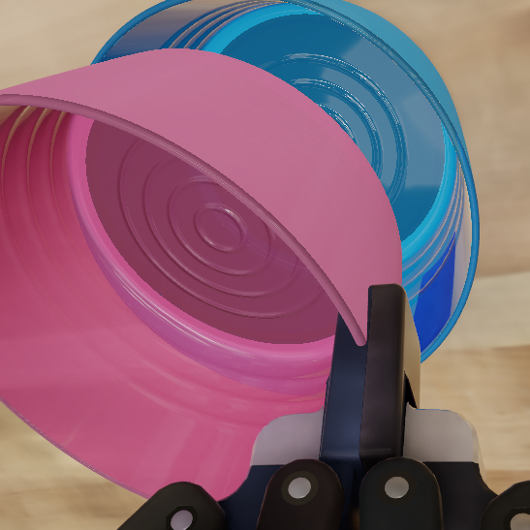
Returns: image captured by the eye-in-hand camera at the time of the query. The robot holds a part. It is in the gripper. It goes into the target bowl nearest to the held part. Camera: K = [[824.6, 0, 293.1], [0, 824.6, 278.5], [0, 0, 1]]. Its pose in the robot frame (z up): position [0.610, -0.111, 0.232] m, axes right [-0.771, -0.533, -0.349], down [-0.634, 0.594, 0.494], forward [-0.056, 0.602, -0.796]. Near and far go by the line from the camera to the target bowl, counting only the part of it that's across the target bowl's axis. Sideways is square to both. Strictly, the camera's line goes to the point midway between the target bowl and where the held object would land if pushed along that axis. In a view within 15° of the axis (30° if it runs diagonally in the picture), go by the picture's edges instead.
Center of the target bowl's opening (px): (258, 216)
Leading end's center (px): (227, 220)
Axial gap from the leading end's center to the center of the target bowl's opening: 12 mm
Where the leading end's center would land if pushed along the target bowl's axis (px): (246, 199)
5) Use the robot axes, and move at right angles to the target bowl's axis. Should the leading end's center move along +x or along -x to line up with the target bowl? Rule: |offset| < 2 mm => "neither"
-x
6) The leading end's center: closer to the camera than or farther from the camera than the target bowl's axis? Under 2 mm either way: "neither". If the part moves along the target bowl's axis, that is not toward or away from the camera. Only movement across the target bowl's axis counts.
neither
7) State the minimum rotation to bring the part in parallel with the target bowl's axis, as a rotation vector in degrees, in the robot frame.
[10, 3, 0]
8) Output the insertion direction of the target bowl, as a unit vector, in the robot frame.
[0.00, 0.00, -1.00]
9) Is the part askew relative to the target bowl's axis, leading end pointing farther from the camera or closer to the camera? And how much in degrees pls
9.9° closer
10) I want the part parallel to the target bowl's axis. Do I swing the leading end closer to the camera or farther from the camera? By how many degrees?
9.9° farther
